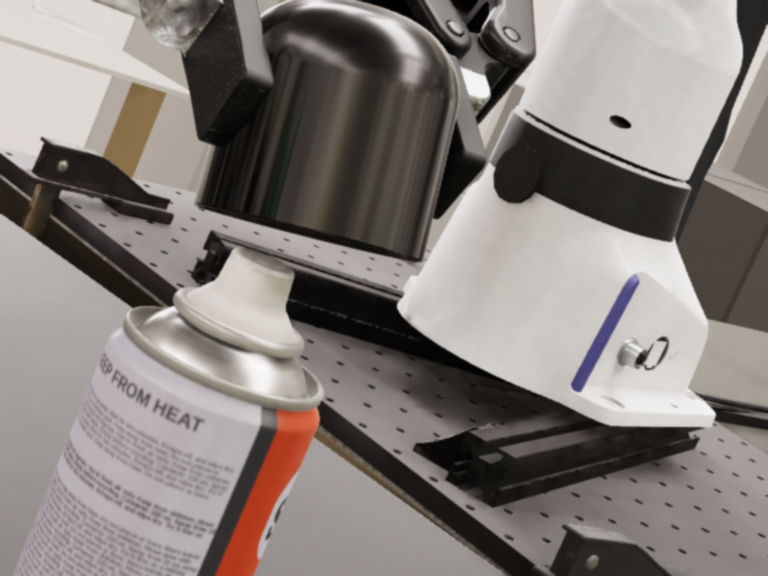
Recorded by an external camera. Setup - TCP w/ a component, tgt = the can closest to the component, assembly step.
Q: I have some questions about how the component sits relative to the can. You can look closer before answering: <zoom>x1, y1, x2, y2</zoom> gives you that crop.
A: <zoom>120, 0, 500, 380</zoom>
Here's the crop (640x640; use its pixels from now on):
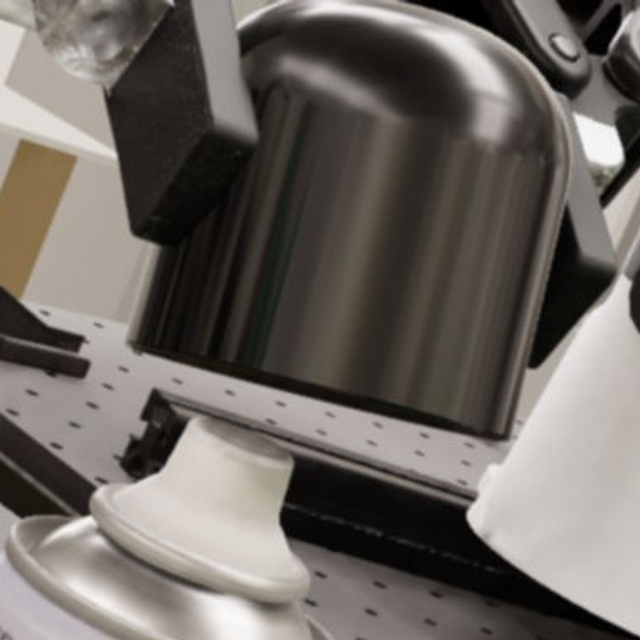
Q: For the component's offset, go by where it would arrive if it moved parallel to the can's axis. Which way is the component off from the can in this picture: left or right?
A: right
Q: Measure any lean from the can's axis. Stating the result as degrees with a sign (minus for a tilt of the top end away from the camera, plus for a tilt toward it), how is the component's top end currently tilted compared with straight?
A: -12.2°
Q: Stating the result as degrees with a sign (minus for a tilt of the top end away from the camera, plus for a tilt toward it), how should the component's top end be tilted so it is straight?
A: +12.2°
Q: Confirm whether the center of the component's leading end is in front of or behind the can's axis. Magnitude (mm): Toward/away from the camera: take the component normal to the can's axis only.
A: 7.7 mm in front
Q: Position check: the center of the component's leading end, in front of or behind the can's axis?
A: In front
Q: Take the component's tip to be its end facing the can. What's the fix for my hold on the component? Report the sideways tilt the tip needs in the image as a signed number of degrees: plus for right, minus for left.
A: -8.6°
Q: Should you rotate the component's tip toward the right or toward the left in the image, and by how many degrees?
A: Toward the left, 8.6°
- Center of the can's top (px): (243, 437)
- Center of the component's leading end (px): (316, 394)
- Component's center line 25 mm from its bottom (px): (362, 214)
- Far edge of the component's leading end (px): (319, 400)
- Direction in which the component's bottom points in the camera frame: [-0.24, 0.97, -0.01]
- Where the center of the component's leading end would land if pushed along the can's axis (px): (285, 468)
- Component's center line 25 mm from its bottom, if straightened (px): (388, 224)
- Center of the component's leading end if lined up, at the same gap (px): (274, 365)
